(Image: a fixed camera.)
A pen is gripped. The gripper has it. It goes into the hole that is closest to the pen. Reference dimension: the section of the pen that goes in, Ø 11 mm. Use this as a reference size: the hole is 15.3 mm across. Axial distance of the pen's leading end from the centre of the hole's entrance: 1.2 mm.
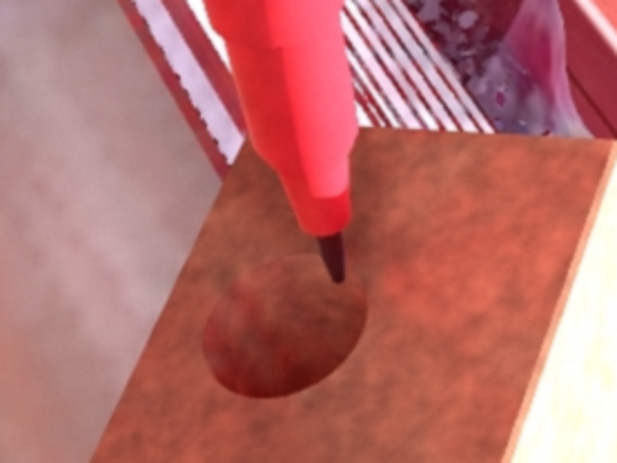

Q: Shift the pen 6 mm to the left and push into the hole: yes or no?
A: No. Swing the pen's back end 12 degrees to the left, pivoting on its leading end. Then make that move, and guide it straight in.

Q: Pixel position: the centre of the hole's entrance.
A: (283, 324)

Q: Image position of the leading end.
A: (339, 282)

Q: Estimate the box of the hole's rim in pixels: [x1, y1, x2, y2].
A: [203, 254, 367, 397]

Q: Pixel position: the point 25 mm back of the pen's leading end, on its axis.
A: (290, 65)

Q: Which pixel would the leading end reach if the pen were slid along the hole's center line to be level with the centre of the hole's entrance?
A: (344, 291)

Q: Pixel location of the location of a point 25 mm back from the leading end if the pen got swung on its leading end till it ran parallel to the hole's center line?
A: (230, 92)
